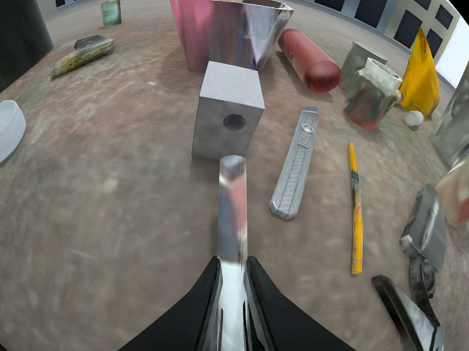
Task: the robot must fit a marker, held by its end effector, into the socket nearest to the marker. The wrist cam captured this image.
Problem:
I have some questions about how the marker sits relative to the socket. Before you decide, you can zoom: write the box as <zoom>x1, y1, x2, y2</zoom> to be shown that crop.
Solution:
<zoom>130, 80, 310, 260</zoom>
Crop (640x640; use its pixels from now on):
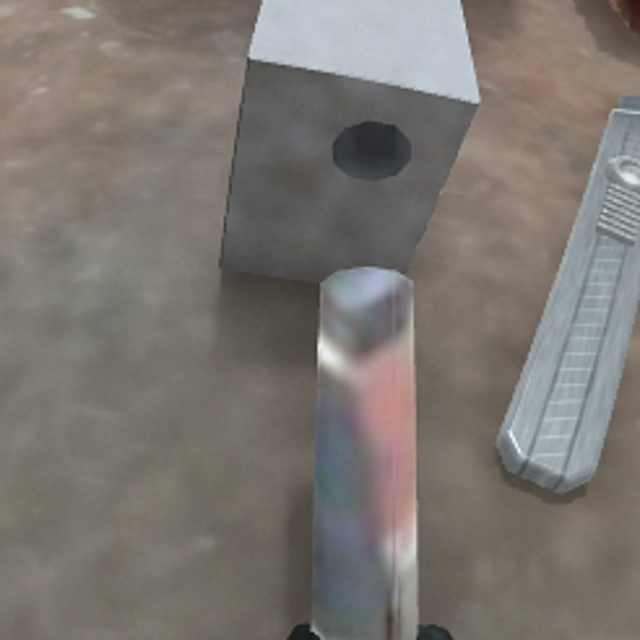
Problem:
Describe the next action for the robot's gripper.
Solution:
Tilt the marker's rear end 13 degrees toward the viewer, pivoting on its leading end. Shift the marker 0.5 mm to the right and 1.7 mm away from the viewer. Then guide it straight in.
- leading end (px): x=367, y=288
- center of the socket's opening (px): x=371, y=152
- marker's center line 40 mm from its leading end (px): x=365, y=555
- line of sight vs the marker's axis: 63 degrees
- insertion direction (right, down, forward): [0.00, -0.81, 0.59]
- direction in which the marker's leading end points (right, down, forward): [0.00, -0.92, 0.39]
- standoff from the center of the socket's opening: 34.7 mm
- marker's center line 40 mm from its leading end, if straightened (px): x=365, y=540
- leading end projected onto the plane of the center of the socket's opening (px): x=368, y=144
